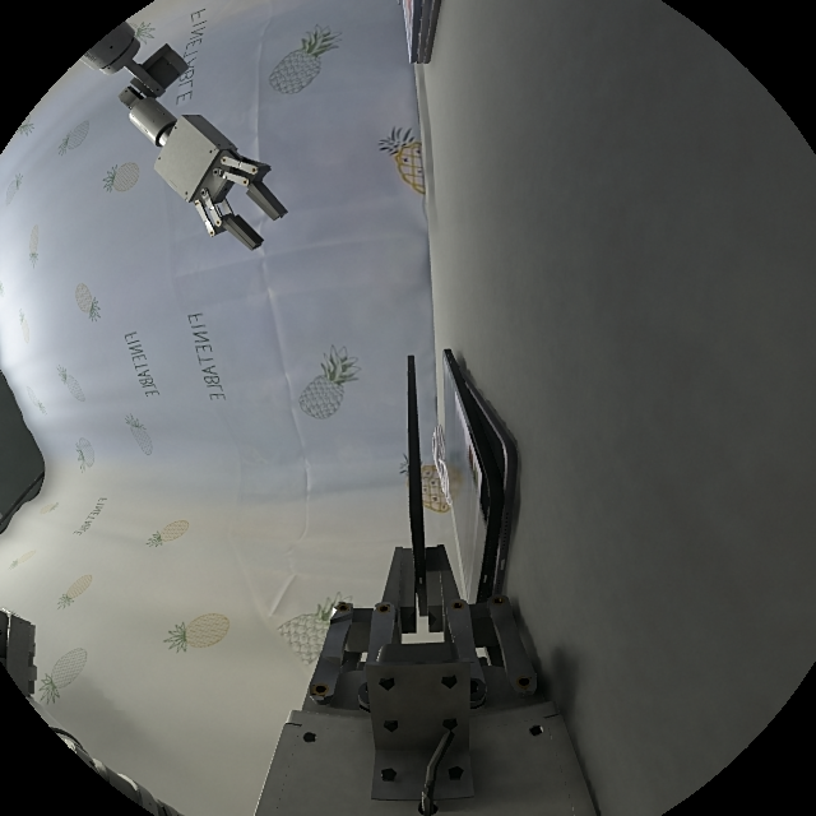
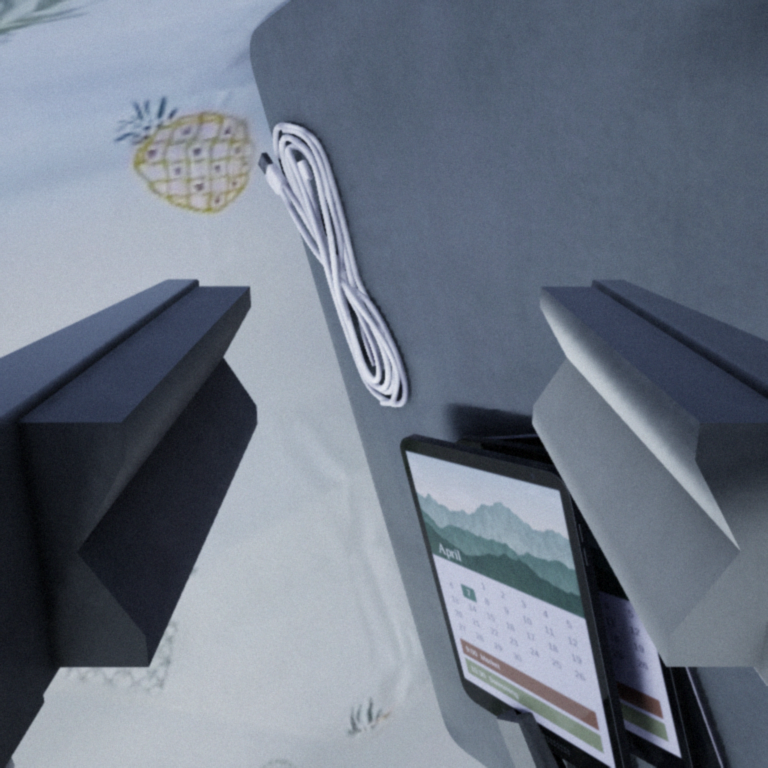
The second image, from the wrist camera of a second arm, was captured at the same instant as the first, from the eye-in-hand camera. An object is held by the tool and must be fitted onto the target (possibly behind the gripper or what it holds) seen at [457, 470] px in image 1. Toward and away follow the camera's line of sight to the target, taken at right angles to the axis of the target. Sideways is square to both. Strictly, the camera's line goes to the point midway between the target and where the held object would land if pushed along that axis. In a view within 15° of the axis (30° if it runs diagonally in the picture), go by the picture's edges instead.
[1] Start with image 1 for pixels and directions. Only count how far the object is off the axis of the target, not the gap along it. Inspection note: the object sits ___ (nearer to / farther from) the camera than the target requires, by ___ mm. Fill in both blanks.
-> Farther from, 16.5 mm
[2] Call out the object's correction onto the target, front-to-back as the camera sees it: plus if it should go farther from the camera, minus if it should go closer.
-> -16.5 mm
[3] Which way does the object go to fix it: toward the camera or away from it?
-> Toward the camera, 16.5 mm.
